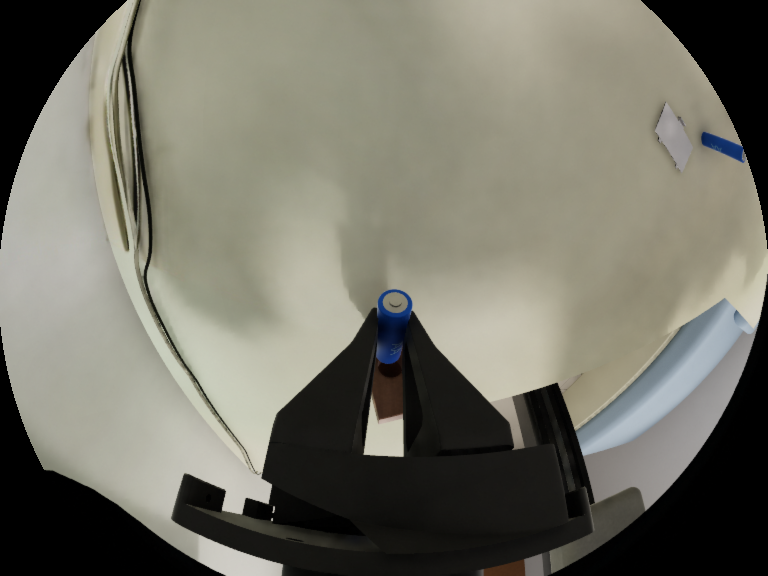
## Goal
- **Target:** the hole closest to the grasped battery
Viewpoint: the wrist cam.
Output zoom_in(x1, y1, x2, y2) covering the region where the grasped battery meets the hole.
zoom_in(310, 280, 430, 400)
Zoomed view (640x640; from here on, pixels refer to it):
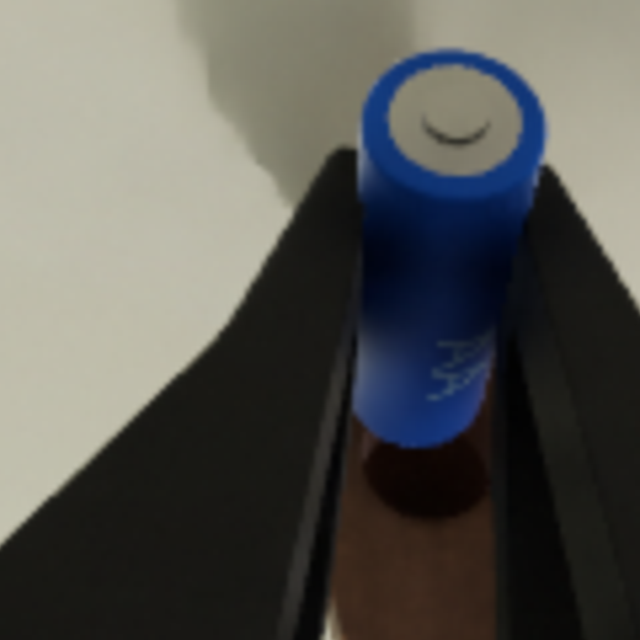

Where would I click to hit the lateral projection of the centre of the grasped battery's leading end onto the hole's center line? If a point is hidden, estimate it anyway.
[435, 428]

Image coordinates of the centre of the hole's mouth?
[430, 454]

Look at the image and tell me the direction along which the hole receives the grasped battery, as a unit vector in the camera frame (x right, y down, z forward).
[-0.03, 0.56, 0.83]

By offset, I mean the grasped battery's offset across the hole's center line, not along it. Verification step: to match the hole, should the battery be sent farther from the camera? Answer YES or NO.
NO

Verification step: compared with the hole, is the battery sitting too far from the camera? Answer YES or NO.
YES

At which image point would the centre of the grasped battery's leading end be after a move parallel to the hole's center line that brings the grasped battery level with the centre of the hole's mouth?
[411, 416]

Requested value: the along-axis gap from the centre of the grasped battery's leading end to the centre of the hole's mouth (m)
0.0091

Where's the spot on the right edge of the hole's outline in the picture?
[499, 464]

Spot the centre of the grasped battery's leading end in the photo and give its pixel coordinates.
[414, 388]

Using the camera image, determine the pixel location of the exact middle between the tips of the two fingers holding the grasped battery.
[436, 201]

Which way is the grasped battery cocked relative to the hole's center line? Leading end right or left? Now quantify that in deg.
0 degrees

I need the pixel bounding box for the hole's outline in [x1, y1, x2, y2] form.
[361, 390, 499, 520]

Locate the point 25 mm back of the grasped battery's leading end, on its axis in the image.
[432, 274]

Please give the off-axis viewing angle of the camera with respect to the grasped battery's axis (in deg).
24

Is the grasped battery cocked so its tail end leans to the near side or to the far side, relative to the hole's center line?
far side

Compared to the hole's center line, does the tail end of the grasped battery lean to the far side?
yes

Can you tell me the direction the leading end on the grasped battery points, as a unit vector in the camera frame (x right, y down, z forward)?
[-0.05, 0.62, 0.79]

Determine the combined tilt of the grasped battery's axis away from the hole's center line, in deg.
4
